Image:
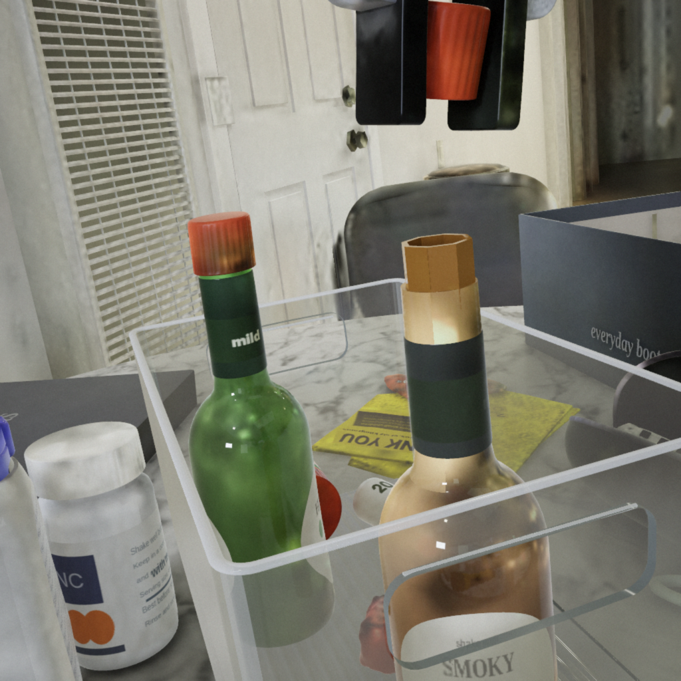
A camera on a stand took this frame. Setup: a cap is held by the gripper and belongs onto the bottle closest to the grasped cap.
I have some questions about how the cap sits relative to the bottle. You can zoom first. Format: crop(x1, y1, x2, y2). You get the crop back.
crop(220, 0, 630, 410)
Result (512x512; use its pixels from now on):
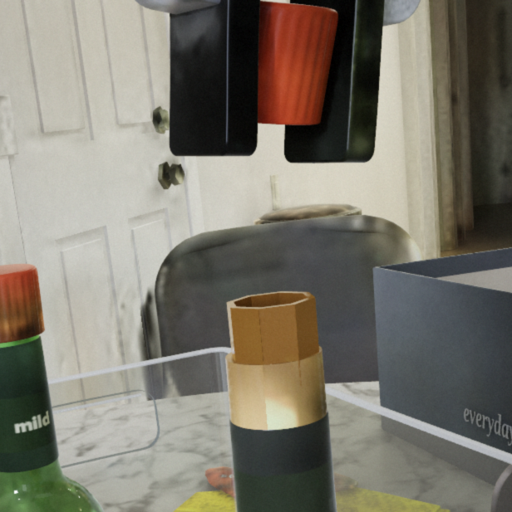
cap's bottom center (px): [261, 119]
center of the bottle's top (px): [270, 299]
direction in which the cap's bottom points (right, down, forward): [-0.06, 0.93, 0.37]
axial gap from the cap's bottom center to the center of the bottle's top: 3.62 cm
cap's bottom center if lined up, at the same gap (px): [254, 120]

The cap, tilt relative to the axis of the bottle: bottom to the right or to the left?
left

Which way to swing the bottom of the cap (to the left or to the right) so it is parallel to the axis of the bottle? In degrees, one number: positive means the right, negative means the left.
11

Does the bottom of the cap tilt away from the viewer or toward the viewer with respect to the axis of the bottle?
away

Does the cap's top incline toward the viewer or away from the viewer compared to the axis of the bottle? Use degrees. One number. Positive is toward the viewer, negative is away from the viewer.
4

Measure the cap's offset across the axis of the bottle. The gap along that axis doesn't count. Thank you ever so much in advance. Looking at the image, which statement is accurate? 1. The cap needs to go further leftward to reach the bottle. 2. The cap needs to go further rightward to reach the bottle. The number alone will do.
1

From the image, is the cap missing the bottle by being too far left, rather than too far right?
No

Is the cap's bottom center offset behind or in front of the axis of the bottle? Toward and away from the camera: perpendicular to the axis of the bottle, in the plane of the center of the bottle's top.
behind

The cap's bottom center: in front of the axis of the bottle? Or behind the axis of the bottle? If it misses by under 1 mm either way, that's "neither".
behind
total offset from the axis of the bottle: 0.26 cm
